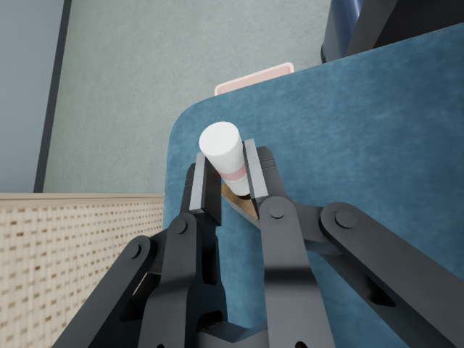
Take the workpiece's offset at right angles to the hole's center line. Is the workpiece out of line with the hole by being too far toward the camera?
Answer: Yes
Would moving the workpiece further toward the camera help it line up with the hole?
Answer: No
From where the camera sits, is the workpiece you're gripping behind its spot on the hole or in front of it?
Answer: In front
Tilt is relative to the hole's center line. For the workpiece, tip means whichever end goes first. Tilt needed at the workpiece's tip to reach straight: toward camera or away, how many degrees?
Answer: Toward, 5°
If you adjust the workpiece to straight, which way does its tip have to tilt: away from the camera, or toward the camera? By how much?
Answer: Toward the camera, 5 degrees
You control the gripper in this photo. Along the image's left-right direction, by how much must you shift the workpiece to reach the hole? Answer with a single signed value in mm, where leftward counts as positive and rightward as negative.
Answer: -2.2 mm
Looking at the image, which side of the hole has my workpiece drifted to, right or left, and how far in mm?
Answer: Left, 2.2 mm
